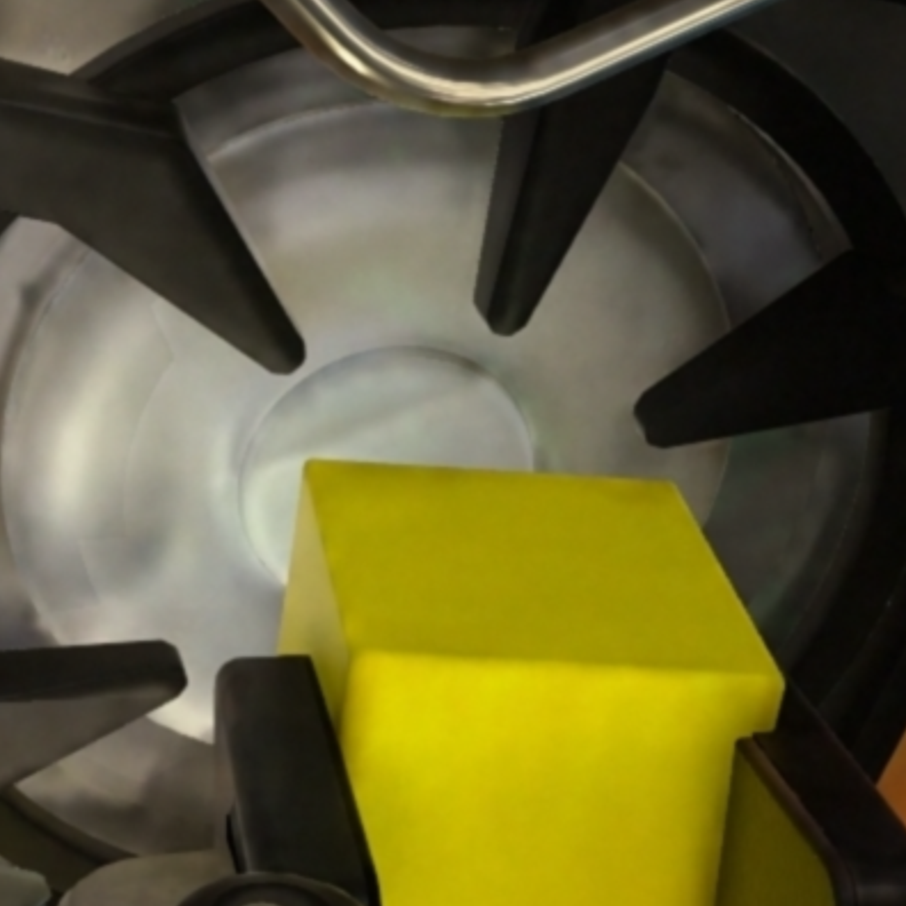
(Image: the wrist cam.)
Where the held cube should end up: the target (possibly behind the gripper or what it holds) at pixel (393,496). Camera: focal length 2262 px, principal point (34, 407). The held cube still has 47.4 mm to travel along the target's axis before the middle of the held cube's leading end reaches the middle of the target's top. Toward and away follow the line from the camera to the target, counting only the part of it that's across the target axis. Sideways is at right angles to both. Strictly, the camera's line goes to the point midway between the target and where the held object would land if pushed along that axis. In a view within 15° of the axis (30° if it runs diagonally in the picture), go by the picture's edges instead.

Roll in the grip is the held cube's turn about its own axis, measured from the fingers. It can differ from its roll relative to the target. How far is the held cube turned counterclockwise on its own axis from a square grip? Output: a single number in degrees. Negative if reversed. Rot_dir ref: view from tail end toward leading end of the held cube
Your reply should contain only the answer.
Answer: -5

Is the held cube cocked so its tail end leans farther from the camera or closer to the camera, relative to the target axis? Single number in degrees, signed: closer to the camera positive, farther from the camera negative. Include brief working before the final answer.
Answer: If it were straight, the held cube would be seen about 38° from end-on
It's seen about 33° from end-on
Its tail end leans 38 - 33 = 5° closer to the camera, so its leading end points farther from the camera
Answer: 5

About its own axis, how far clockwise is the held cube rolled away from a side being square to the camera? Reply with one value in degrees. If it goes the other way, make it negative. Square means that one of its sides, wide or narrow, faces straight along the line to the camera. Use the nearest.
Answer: 24

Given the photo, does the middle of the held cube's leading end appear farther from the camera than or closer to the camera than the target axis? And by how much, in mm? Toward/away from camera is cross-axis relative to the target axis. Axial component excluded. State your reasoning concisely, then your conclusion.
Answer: Leading end at (461, 627), target at (393, 496)
Gap along the axis ≈ 47.4 mm
Pushed straight on, it lands at (324, 357)
Its miss has a component of 155.4 px closer to the camera
Scale that way ≈ 8.37 px/mm
Offset = 155.4 / 8.37 = 18.6 mm
Answer: closer, 18.6 mm

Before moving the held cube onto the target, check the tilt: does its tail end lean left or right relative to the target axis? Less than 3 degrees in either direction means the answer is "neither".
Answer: left

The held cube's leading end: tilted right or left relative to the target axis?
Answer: right

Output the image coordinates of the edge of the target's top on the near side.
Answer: (338, 387)

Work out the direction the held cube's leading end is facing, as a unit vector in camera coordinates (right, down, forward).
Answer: [0.00, -0.43, 0.90]
